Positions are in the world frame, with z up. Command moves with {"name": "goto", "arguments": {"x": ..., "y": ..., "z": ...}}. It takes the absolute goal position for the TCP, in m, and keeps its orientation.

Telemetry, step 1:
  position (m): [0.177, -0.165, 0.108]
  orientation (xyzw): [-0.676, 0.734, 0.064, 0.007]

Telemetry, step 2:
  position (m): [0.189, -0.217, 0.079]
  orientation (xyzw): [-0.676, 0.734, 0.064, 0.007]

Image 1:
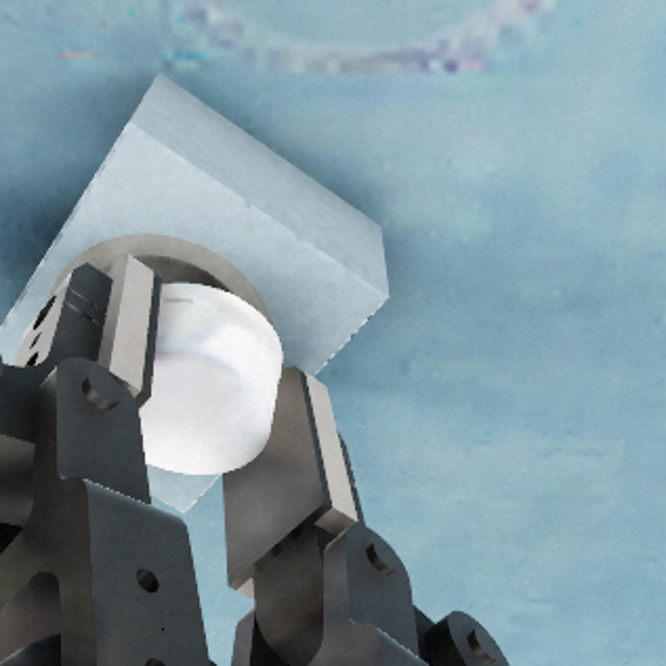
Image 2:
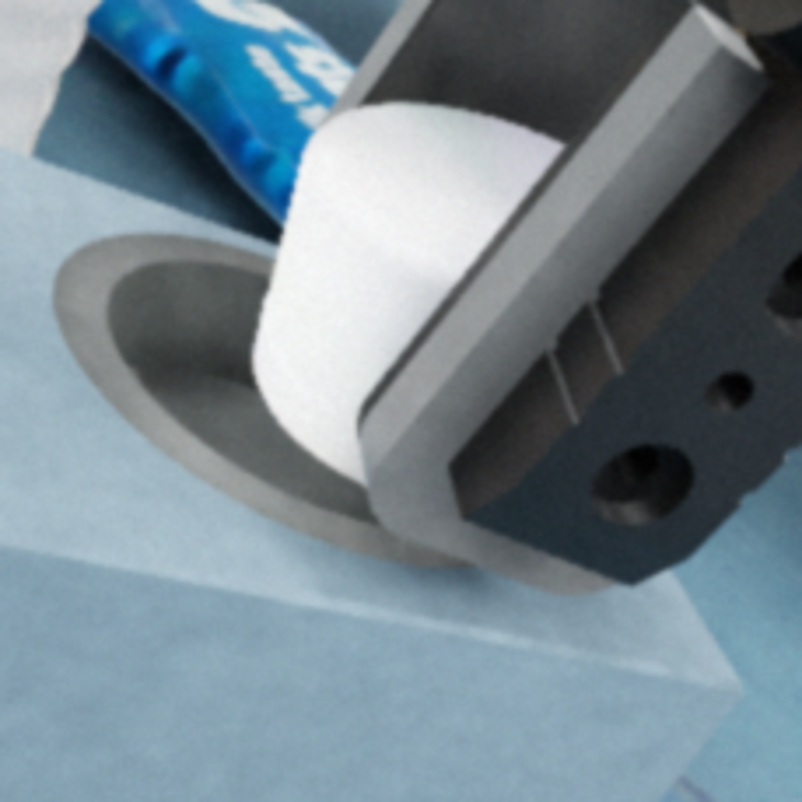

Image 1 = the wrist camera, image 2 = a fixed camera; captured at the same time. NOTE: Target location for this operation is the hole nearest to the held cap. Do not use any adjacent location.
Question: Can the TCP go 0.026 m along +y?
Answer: {"name": "goto", "arguments": {"x": 0.189, "y": -0.191, "z": 0.079}}
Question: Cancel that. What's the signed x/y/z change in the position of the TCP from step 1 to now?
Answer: [0.012, -0.052, -0.029]
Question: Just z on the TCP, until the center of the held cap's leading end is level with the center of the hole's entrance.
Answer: {"name": "goto", "arguments": {"x": 0.189, "y": -0.217, "z": 0.074}}
